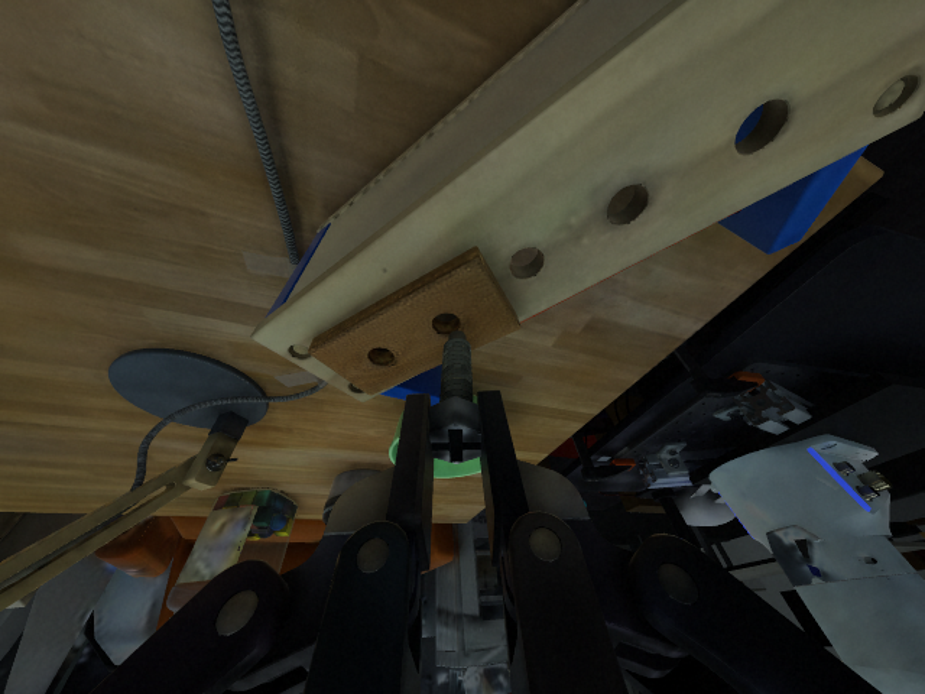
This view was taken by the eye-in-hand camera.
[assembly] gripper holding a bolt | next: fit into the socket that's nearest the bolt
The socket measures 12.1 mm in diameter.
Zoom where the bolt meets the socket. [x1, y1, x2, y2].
[370, 270, 520, 420]
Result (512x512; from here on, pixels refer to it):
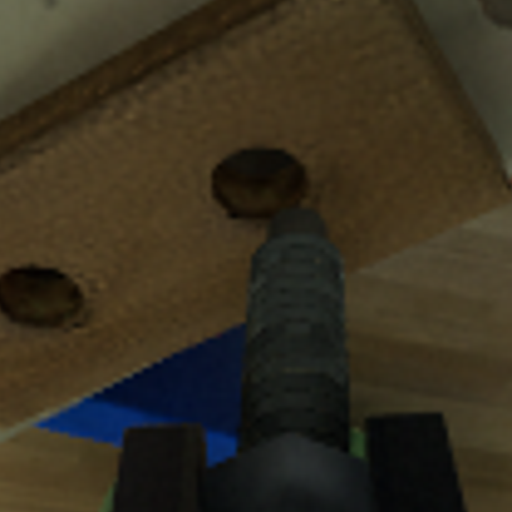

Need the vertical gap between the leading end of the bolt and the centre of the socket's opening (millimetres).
7.9 mm

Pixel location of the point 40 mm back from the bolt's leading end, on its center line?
(294, 495)

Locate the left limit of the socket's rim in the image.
(211, 189)

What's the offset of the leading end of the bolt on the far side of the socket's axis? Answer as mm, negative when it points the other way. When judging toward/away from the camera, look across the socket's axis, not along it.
+0.3

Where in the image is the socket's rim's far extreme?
(262, 222)

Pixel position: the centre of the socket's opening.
(260, 186)

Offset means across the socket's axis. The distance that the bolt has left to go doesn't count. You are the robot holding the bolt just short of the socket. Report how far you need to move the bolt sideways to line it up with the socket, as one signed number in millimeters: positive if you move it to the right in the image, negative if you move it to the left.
-4.3 mm

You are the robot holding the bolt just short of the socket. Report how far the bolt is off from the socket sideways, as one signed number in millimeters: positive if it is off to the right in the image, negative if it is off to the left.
+4.3 mm

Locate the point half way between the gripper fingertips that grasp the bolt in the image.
(289, 505)

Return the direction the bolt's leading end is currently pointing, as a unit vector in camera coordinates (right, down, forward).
[-0.01, -0.63, 0.78]

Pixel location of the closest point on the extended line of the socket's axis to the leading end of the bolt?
(262, 229)

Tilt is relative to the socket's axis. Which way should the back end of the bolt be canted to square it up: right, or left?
It should be canted right.

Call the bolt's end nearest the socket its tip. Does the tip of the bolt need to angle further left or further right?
Further left

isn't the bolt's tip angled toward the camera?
no

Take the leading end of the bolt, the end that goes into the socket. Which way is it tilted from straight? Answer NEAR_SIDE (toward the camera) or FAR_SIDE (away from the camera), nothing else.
FAR_SIDE

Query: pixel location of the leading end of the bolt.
(297, 229)

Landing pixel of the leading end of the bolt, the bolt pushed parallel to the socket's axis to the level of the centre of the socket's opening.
(293, 186)
